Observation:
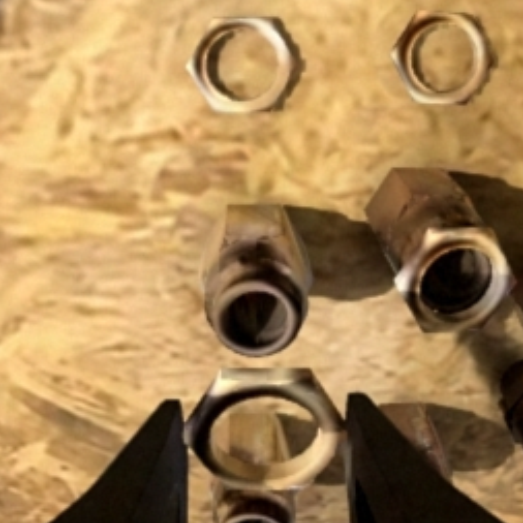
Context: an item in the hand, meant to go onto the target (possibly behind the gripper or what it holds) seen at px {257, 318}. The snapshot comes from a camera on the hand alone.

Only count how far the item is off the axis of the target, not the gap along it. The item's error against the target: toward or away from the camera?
Toward
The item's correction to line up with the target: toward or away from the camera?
Away
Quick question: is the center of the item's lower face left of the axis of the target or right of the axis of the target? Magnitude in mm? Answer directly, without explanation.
right, 1 mm
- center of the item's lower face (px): (265, 426)
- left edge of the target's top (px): (211, 321)
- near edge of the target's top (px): (255, 277)
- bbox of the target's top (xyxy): [211, 277, 302, 357]
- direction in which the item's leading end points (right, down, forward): [-0.03, -0.50, 0.87]
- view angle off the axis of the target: 29.4°
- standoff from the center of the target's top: 42 mm
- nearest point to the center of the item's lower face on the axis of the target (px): (262, 434)
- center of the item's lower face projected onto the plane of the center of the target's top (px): (259, 311)
